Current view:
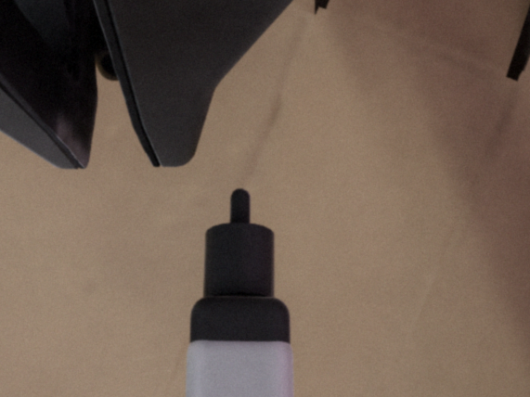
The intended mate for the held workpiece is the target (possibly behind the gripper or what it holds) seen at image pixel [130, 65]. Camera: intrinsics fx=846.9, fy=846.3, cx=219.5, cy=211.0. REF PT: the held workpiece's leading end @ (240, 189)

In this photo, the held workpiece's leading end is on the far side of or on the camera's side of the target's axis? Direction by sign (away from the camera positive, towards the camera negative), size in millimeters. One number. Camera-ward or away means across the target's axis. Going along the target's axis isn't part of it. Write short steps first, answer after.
Leading end at (240, 189), target at (130, 65)
Gap along the axis ≈ 20.6 mm
Pushed straight in, it lands at (243, 51)
Its miss has a component of 19.7 px towards the camera
Scale that way ≈ 2.59 px/mm
Offset = 19.7 / 2.59 = 7.6 mm
=> -7.6
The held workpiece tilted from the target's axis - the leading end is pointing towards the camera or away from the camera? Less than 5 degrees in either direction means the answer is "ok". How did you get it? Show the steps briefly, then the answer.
If it were straight, the held workpiece would be seen about 76° from end-on
It's seen about 67° from end-on
Its tail end leans 76 - 67 = 9° towards the camera, so its leading end points away from the camera
=> away
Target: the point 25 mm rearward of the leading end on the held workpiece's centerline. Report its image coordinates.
(239, 367)
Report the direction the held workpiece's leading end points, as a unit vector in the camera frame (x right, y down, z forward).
[0.02, -0.93, 0.37]
